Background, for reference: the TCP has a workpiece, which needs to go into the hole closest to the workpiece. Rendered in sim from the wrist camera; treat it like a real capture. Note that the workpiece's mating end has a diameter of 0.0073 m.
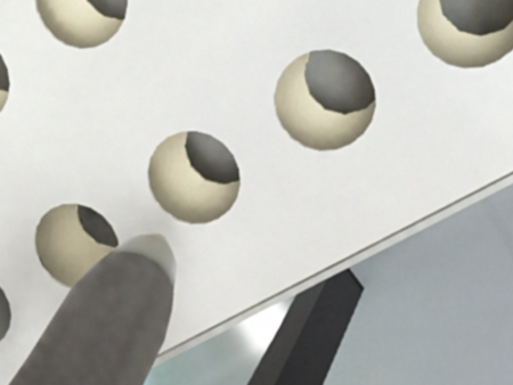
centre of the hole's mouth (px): [193, 178]
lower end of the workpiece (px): [157, 242]
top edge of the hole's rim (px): [195, 130]
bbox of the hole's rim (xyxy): [147, 131, 239, 224]
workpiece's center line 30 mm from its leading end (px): [94, 356]
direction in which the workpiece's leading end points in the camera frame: [0.25, -0.45, 0.86]
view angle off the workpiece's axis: 24°
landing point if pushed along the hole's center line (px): [195, 199]

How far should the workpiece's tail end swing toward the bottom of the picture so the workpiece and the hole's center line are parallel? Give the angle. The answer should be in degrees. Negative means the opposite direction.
-2

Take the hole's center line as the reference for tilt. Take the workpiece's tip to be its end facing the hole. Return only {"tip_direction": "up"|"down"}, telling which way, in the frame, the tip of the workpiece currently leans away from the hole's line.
{"tip_direction": "up"}

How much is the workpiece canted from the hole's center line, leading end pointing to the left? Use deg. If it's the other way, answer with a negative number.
5

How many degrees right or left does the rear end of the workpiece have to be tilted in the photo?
5° left.

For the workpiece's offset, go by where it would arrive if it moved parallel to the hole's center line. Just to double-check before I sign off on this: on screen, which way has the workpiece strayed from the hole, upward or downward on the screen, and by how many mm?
Downward, 2.6 mm

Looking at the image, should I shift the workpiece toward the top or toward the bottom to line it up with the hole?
Shift it toward the top of the image.
